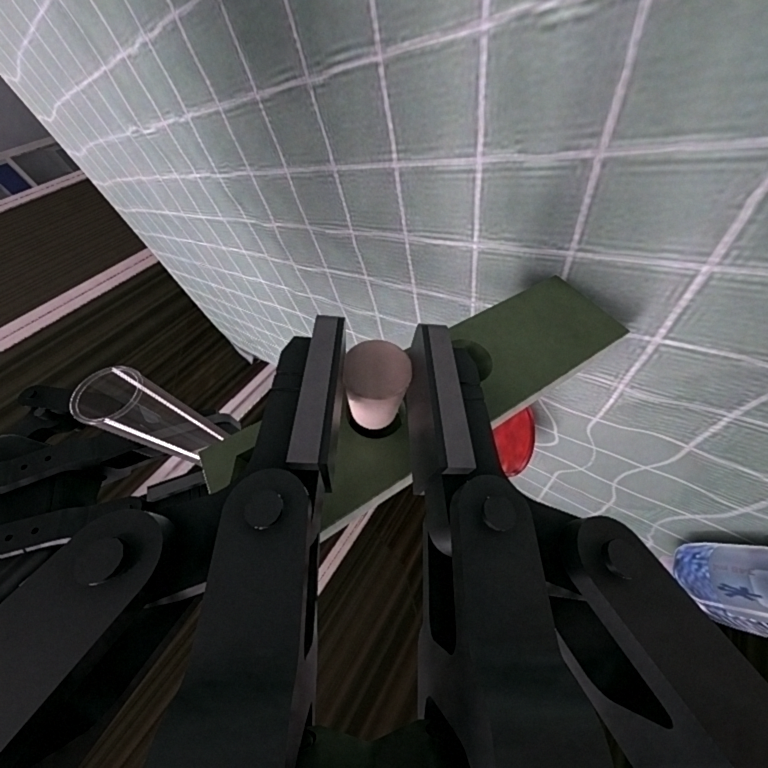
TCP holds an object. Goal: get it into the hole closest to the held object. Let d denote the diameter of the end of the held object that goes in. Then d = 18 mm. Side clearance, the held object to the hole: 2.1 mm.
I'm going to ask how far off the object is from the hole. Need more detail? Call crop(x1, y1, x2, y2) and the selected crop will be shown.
crop(310, 340, 430, 460)
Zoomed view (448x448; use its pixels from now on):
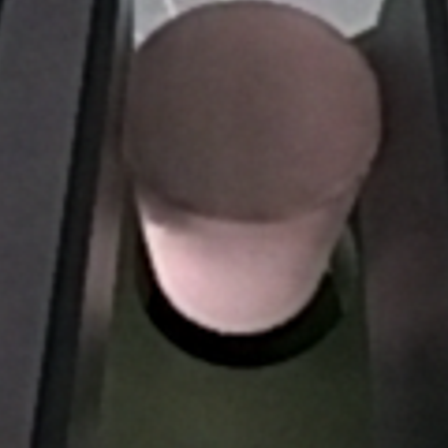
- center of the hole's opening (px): [245, 260]
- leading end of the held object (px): [239, 255]
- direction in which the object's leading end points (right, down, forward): [-0.06, 0.49, 0.87]
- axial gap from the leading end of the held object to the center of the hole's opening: 5.3 mm
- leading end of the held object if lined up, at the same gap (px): [245, 237]
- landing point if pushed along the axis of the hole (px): [239, 277]
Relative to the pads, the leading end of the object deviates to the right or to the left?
right
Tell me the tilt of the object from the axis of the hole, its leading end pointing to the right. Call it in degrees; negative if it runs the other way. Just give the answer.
-2
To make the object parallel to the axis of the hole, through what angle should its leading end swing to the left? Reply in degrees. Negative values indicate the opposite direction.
-2
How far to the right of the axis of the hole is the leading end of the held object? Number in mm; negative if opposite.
-0.5
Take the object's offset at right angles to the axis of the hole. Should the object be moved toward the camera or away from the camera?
away from the camera
